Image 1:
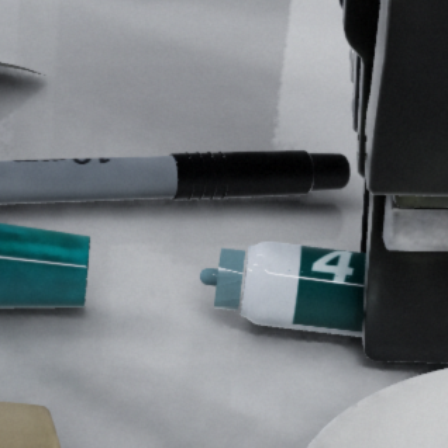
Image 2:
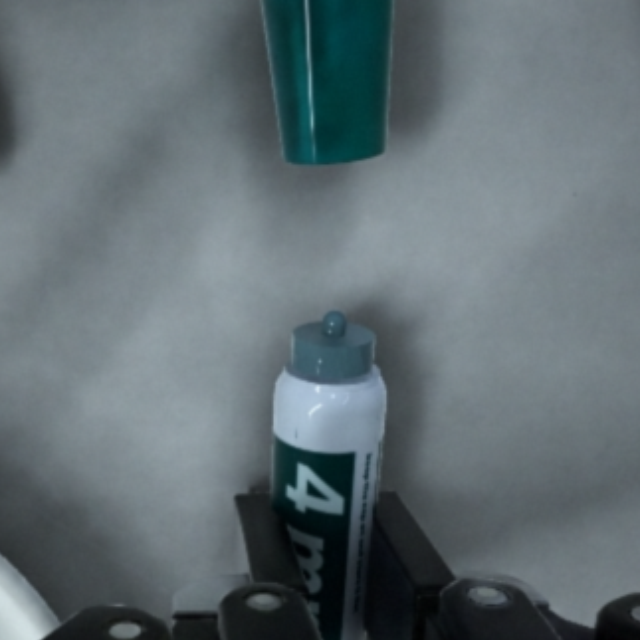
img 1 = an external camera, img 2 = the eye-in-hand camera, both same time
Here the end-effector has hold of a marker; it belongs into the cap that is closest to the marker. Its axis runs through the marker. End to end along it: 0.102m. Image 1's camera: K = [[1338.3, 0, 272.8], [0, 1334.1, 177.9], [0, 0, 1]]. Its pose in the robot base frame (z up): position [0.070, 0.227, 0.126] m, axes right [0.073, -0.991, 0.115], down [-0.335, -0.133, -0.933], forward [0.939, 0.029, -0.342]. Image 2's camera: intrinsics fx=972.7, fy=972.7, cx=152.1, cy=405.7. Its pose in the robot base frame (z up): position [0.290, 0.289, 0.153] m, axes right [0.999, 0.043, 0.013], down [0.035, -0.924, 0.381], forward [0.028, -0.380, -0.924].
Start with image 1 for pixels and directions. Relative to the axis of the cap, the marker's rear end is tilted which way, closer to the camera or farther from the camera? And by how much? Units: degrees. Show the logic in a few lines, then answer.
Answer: Leading end at [199, 275]
30 mm back along its center line: [343, 292]
If it were straight, that would be at [342, 285]
The difference has a component of 2.4 px closer to the camera
At about 0.86 px/mm, that's 2.4 / 0.86 = 2.8 mm
Its rear end leans asin(2.8 / 30) = 5° that way, so its leading end points farther from the camera
Final answer: 5° closer
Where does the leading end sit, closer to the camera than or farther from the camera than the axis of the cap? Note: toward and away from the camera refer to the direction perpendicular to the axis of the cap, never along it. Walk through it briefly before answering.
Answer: Image 1: leading end at [199, 275], cap at [87, 271]
Image 2: leading end at [335, 310], cap at [334, 155]
Let g be the gap along the axis, d the offset away from image 1's camera, and s the offset downward in image 1
s ≈ -0.8 mm
In image 1 it looks 22.9 mm out along the axis: 1.0 g + 0.01 d = 22.9
In image 2 it looks -0.9 mm across the axis (right is positive): 0.82 d - 0.57 s = -0.9
Solving: g = 22.9 mm, d = -1.7 mm
Final answer: Closer
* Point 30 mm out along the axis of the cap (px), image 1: [232, 281]
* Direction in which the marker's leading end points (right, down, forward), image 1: [-0.99, -0.12, -0.02]
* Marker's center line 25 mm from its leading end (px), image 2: [325, 458]
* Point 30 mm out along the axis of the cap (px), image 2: [342, 349]
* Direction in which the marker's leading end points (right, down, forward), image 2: [-0.01, -0.92, -0.39]
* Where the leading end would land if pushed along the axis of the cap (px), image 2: [328, 157]
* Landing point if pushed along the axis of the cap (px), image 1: [87, 267]
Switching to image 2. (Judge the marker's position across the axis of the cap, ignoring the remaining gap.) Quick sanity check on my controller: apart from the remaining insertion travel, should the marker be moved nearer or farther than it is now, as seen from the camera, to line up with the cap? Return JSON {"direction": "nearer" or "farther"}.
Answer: {"direction": "farther"}
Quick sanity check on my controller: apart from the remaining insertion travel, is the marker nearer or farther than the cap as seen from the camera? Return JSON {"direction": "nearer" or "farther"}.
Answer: {"direction": "nearer"}
